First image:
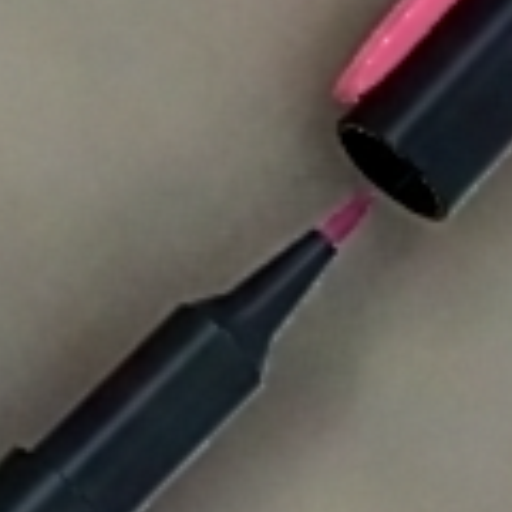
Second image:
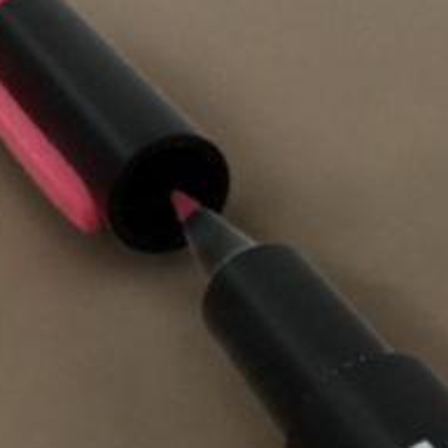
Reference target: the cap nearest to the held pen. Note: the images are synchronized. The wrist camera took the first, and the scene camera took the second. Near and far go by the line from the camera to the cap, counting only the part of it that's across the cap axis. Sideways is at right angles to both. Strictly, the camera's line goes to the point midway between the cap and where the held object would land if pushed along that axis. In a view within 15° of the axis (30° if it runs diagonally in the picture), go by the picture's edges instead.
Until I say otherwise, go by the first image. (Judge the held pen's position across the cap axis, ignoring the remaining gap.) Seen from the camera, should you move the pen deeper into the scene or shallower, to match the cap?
Deeper

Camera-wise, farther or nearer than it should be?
Nearer

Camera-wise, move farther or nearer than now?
Farther

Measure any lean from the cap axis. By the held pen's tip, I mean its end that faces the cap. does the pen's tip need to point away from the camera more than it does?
no

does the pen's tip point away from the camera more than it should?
yes

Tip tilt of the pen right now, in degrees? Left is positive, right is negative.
-2°

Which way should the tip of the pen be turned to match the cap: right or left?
Left

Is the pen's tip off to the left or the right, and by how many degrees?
The right, 2°
